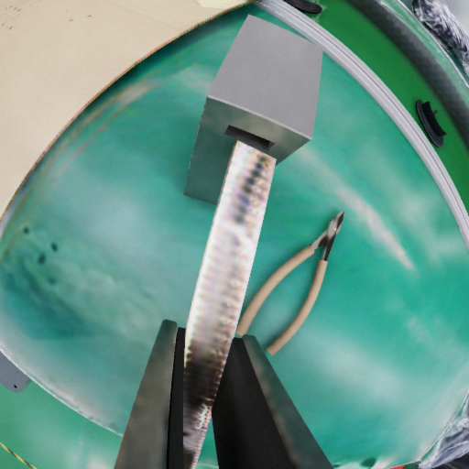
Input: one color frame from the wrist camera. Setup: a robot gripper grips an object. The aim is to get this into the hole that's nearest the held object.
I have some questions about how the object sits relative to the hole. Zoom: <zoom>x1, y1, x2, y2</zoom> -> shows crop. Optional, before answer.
<zoom>130, 70, 330, 270</zoom>
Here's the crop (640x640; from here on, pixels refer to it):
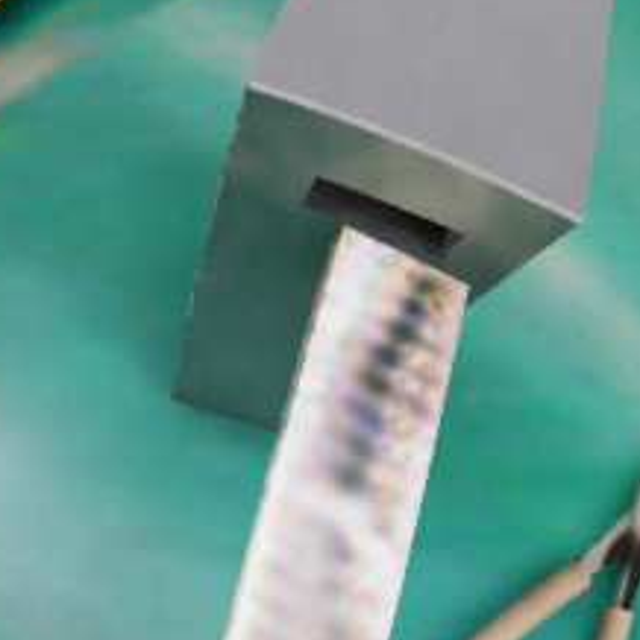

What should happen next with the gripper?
Tilt the object's rear end 4 degrees toward the viewer, pivoting on its leading end. Move the object 2.5 mm to the left and 3.2 mm toward the viewer. Then guide it straight in.
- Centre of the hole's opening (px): (382, 218)
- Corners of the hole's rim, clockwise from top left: (316, 176), (465, 235), (440, 258), (302, 205)
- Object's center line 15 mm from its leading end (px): (359, 414)
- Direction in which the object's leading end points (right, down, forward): [0.25, -0.97, 0.05]
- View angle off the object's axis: 66 degrees
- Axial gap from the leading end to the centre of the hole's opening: 1.4 mm
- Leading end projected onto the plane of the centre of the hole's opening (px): (404, 243)
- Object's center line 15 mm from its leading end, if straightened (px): (358, 410)
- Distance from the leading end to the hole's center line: 4.0 mm
